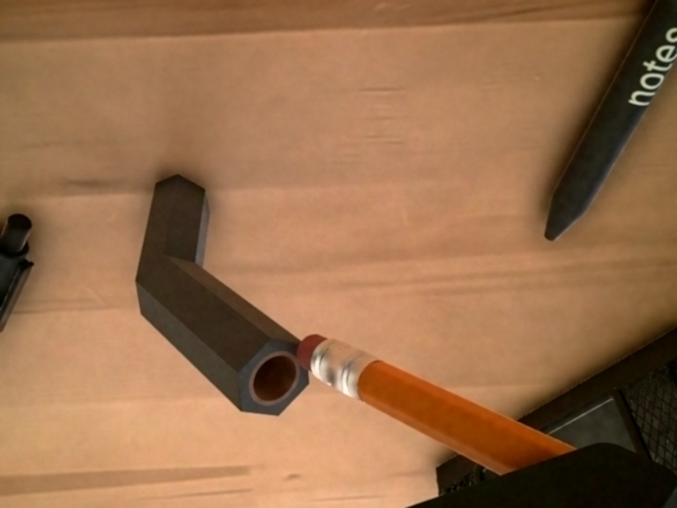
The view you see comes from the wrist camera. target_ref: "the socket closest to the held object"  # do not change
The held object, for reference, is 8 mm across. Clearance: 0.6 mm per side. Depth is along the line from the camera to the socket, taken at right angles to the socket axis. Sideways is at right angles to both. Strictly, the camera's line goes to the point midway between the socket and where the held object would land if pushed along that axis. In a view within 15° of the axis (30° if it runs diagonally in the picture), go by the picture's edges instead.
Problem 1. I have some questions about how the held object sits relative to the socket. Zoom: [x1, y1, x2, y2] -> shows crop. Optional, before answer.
[160, 250, 390, 480]
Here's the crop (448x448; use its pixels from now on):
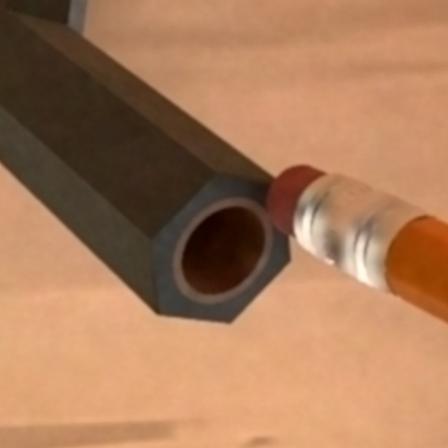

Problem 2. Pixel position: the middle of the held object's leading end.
(291, 195)

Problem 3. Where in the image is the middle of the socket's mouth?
(224, 250)

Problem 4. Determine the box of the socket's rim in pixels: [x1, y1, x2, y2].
[181, 206, 265, 295]

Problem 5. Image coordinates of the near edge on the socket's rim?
(194, 228)

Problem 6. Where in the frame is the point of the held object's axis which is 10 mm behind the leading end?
(357, 228)

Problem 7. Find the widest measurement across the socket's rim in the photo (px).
98

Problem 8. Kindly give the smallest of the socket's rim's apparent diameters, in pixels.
72

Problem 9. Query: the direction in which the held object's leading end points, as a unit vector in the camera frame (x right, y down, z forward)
[-0.62, -0.20, 0.76]

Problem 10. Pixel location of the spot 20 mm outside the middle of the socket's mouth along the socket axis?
(345, 353)

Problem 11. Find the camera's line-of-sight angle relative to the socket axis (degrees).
42

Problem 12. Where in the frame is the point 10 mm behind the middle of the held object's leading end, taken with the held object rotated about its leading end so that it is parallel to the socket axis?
(352, 240)

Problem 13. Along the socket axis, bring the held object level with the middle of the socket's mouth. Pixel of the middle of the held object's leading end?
(282, 189)

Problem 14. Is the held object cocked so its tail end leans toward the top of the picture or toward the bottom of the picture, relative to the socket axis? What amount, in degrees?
7° up

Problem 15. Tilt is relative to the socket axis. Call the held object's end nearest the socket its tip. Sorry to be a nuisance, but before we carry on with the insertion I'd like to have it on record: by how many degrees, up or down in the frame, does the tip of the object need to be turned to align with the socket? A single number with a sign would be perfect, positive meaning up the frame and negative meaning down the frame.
+7°

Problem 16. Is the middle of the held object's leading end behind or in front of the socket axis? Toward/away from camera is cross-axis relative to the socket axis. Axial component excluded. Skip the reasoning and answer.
Behind
